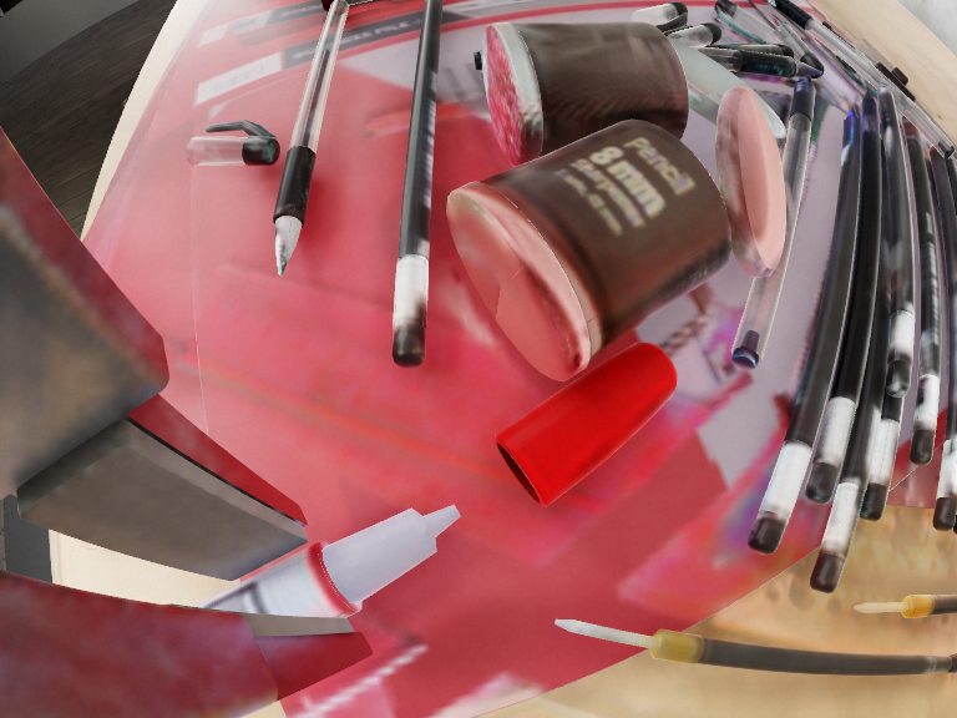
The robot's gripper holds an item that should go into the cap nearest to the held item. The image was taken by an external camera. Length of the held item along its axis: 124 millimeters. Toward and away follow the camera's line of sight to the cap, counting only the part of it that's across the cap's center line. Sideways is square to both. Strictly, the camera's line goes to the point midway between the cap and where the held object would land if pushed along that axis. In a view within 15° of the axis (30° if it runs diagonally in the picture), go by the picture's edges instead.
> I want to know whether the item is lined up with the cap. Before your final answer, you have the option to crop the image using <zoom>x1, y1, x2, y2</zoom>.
<zoom>260, 360, 600, 700</zoom>
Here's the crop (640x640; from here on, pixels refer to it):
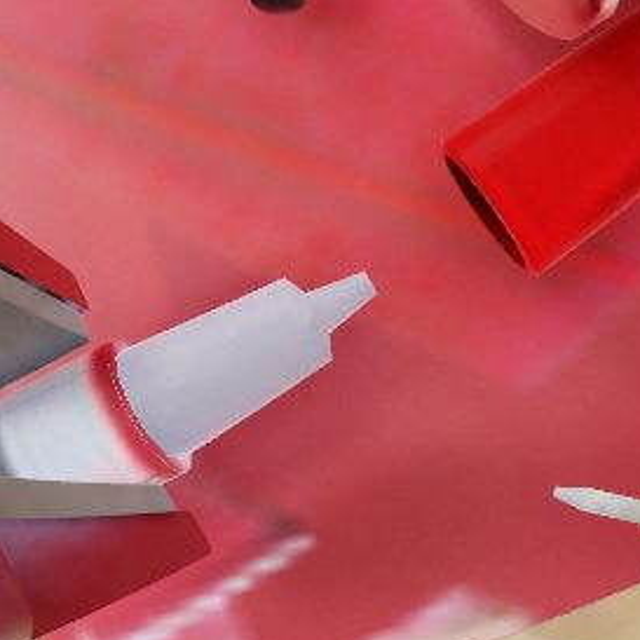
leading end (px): (370, 282)
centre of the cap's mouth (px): (484, 212)
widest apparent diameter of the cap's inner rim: 140 px
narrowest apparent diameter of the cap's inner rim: 16 px
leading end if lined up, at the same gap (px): (375, 287)
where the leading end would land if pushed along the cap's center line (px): (482, 205)
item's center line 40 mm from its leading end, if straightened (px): (36, 490)
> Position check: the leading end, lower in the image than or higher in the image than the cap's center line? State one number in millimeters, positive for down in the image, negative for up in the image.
-0.6
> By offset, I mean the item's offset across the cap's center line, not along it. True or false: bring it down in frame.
True
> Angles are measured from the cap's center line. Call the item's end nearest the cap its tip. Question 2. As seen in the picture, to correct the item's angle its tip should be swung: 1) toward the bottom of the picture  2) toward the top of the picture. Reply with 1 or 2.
2
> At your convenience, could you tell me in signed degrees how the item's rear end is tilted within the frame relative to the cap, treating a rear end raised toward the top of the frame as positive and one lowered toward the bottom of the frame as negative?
+4°
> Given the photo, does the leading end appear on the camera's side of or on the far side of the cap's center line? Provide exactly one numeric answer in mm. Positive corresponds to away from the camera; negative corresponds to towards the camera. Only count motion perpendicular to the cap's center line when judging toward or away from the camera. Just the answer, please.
-1.8
